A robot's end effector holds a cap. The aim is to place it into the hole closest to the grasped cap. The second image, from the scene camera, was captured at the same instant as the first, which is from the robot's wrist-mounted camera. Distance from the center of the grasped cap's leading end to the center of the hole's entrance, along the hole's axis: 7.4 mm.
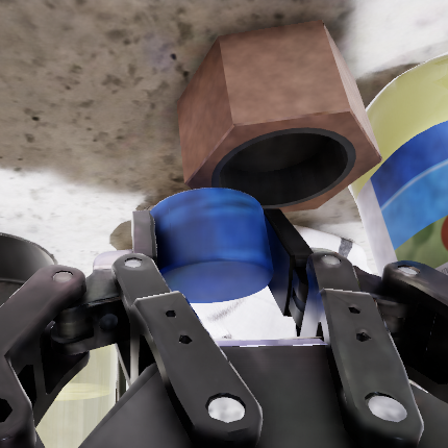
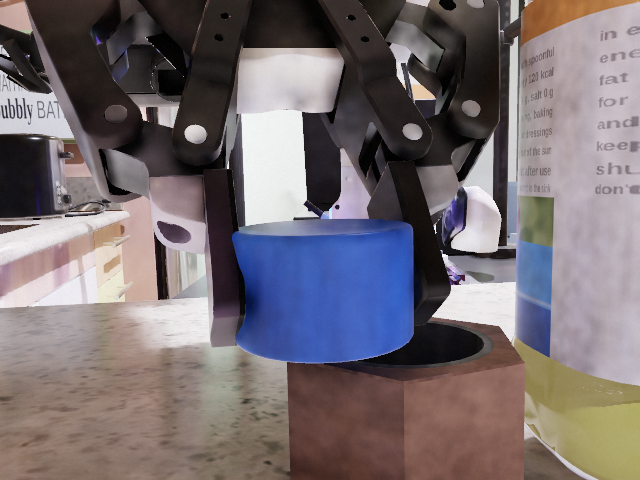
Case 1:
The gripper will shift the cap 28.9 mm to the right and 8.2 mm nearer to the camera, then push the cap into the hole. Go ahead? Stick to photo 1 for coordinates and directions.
Yes. It's already straight, so go ahead.
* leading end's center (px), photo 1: (203, 216)
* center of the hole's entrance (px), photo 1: (281, 173)
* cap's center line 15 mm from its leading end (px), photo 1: (207, 254)
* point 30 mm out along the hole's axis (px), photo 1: (298, 252)
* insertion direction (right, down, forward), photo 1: [-0.04, -0.88, 0.48]
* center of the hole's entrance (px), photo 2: (402, 340)
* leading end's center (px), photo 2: (323, 336)
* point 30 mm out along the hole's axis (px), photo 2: (401, 230)
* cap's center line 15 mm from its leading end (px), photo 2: (321, 273)
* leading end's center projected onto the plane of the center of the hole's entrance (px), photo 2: (324, 366)
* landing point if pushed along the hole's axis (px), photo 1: (201, 199)
